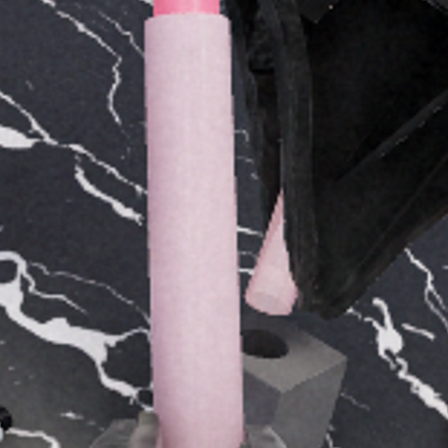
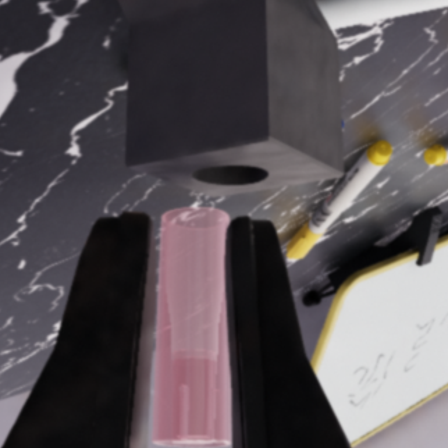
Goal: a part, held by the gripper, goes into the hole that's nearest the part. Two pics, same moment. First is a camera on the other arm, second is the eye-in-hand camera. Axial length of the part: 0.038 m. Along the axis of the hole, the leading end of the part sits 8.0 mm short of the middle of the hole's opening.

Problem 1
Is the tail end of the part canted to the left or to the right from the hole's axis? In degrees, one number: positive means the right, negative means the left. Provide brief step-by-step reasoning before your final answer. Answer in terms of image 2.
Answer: Leading end at (196, 218)
30 mm back along its center line: (193, 392)
If it were straight, that would be at (196, 394)
The difference has a component of 2.0 px to the left
At about 6.13 px/mm, that's 2.0 / 6.13 = 0.3 mm
Its tail end leans asin(0.3 / 30) = 1° that way, so its leading end points to the right
Answer: -1

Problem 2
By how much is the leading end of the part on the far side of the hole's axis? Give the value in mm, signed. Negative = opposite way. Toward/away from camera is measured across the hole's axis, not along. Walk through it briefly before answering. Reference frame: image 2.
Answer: Image 2: leading end at (196, 218), hole at (230, 175)
Image 1: leading end at (267, 303), hole at (261, 343)
Let g be the gap along the axis, d the offset away from image 2's camera, and s the offset to the right in image 2
s ≈ -5.9 mm
In image 2 it looks 7.2 mm out along the axis: 0.97 g + 0.26 d = 7.2
In image 1 it looks -0.7 mm across the axis (right is positive): -0.92 d + 0.4 s = -0.7
Solving: g = 7.9 mm, d = -1.8 mm
Answer: -1.8

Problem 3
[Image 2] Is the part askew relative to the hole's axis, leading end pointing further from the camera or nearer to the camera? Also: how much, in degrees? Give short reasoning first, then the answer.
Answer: If it were straight, the part would be seen about 78° from end-on
It's seen about 71° from end-on
Its tail end leans 78 - 71 = 7° nearer to the camera, so its leading end points further from the camera
Answer: 7° further

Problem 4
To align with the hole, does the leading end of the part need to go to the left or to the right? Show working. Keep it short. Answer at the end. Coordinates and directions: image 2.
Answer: Leading end at (196, 218), hole at (230, 175)
Gap along the axis ≈ 8.0 mm
Pushed straight in, it lands at (196, 173)
Its miss has a component of 34.1 px to the left
Scale that way ≈ 5.74 px/mm
Offset = 34.1 / 5.74 = 5.9 mm
Answer: right
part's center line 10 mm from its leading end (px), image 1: (280, 267)
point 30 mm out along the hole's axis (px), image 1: (286, 233)
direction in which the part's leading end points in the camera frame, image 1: [-0.30, 0.85, 0.43]
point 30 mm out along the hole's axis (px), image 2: (231, 347)
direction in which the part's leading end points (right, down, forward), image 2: [0.01, -0.91, 0.42]
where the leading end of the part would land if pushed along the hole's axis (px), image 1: (260, 330)

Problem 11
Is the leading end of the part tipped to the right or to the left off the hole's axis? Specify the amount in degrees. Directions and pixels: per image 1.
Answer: 6° left

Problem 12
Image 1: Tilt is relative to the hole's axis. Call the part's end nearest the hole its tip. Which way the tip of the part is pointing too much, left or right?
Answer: It points too much to the left.
